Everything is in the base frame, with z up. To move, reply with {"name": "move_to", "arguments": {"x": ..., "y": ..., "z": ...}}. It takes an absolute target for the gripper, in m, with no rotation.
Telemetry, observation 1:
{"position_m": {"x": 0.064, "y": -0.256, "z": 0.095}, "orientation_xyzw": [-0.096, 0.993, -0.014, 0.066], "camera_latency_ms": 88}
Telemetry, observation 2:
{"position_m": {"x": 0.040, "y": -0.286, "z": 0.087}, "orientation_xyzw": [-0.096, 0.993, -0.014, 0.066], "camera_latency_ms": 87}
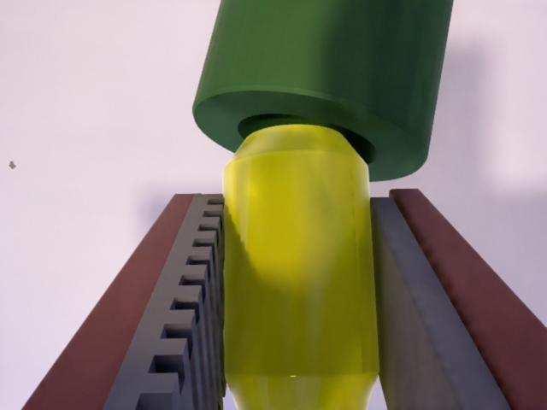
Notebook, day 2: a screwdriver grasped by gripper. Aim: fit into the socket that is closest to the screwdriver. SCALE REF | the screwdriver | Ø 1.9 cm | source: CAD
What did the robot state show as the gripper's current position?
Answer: {"x": 0.040, "y": -0.286, "z": 0.087}
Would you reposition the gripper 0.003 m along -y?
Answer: {"name": "move_to", "arguments": {"x": 0.040, "y": -0.289, "z": 0.087}}
